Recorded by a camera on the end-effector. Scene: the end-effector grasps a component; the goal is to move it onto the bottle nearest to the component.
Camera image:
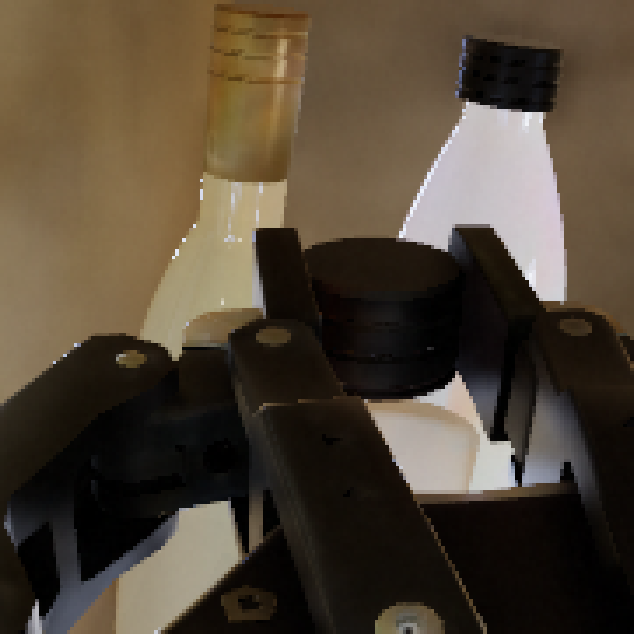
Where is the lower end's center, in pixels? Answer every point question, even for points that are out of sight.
[373, 363]
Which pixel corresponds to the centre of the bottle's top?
[412, 431]
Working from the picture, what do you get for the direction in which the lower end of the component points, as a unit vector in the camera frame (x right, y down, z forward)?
[0.00, 0.98, 0.18]
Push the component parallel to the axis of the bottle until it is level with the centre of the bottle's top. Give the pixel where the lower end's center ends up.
[362, 424]
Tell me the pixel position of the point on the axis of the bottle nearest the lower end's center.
[423, 370]
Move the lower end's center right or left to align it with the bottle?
Right
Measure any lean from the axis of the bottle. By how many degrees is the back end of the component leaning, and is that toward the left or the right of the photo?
5°, toward the left.
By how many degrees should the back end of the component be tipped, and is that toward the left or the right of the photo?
5°, toward the right.
